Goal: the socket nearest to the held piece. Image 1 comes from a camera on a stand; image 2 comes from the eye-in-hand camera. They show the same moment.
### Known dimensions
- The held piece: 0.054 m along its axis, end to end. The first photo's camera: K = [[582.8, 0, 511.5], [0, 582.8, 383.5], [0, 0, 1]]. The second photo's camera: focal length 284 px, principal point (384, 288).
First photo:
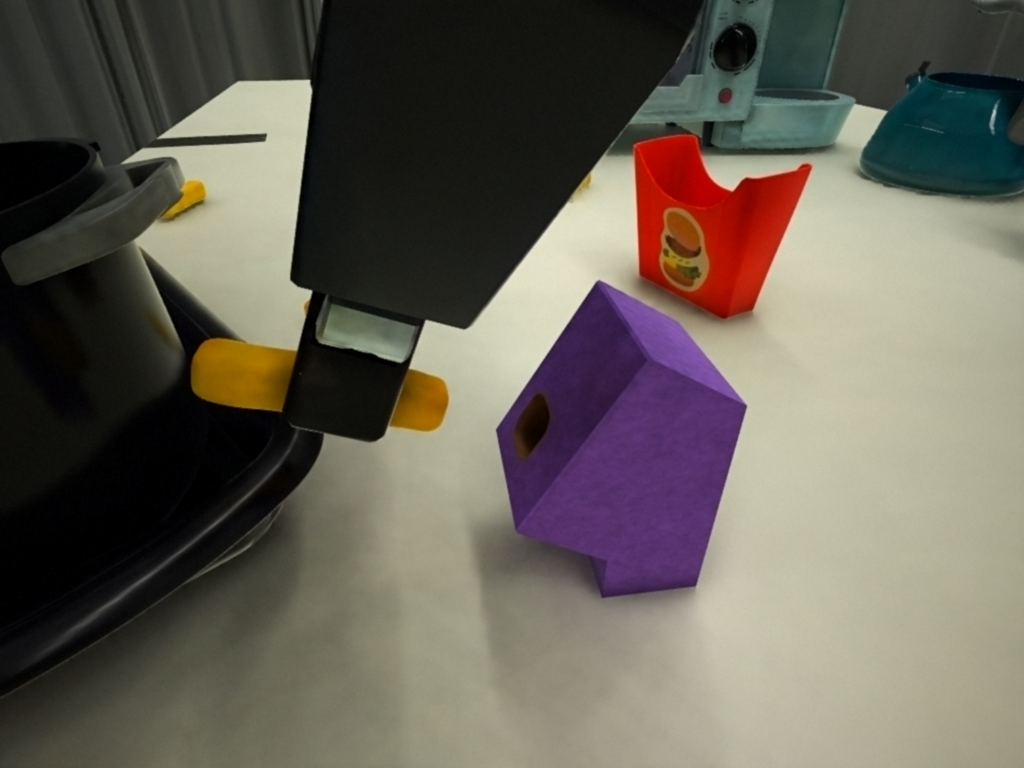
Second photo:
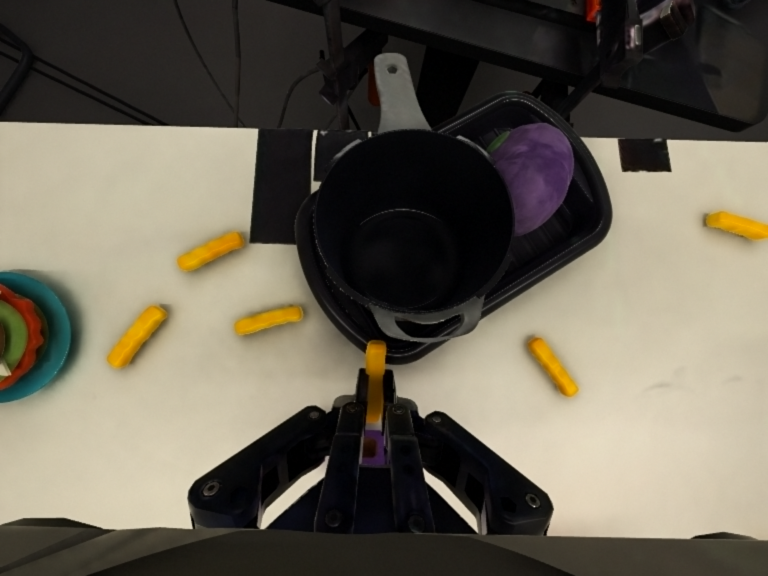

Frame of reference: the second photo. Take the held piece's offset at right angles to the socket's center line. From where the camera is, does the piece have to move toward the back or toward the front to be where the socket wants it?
front

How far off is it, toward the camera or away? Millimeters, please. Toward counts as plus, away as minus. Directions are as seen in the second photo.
-5 mm

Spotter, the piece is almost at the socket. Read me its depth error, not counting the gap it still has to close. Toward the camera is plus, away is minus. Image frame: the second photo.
-5 mm

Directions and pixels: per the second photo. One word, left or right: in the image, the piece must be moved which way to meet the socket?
left

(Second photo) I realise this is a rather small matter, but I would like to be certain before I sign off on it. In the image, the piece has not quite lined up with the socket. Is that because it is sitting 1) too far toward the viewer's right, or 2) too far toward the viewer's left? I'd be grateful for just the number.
1

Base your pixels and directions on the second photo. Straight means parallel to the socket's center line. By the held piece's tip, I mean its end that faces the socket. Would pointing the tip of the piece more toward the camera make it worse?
Yes

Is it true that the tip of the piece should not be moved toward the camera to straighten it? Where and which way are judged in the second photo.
Yes

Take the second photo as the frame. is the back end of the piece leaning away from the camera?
yes
